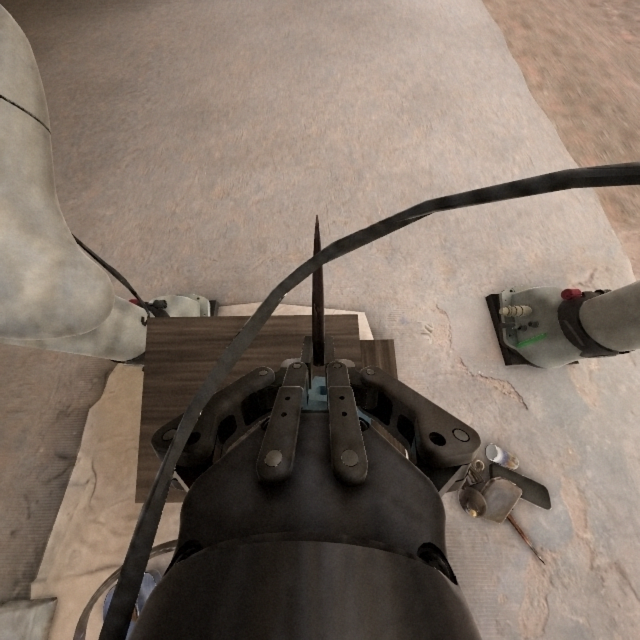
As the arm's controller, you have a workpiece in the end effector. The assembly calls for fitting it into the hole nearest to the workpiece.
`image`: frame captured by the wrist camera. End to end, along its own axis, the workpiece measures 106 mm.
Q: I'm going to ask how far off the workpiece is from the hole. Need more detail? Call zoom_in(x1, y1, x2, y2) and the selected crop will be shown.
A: zoom_in(260, 290, 380, 410)
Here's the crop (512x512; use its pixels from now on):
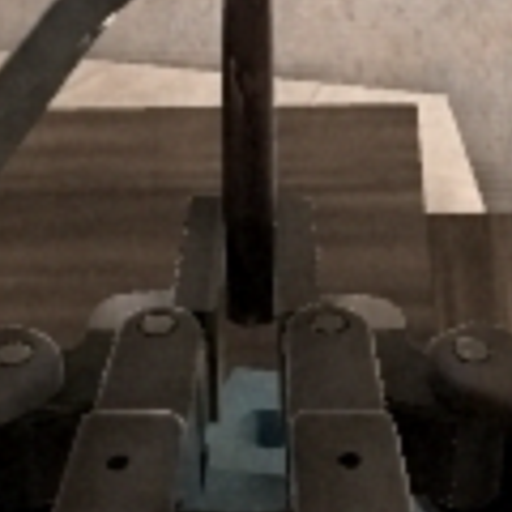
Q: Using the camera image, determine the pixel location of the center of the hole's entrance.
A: [272, 427]
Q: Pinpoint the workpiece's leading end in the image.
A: [251, 309]
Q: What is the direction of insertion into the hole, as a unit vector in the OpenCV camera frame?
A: [0.02, 0.98, 0.19]
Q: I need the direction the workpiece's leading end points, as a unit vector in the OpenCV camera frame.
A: [0.01, 0.88, 0.47]
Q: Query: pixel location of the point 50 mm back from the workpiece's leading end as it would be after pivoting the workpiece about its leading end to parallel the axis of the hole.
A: [245, 43]
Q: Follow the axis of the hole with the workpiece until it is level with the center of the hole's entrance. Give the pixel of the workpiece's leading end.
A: [254, 441]
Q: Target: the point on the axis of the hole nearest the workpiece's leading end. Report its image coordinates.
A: [270, 299]
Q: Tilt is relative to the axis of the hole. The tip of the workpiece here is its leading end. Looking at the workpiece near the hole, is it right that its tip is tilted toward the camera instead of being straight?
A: No
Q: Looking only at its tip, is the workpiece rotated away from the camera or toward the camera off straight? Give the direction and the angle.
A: Away from the camera, 17°
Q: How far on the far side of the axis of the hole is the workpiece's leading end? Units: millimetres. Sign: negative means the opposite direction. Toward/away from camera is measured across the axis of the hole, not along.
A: -5
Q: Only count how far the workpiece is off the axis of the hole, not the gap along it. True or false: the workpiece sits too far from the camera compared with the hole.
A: False
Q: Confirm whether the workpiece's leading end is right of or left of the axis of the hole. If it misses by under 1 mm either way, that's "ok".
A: Left
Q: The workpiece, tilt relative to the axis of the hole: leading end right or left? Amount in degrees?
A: Left, 1°
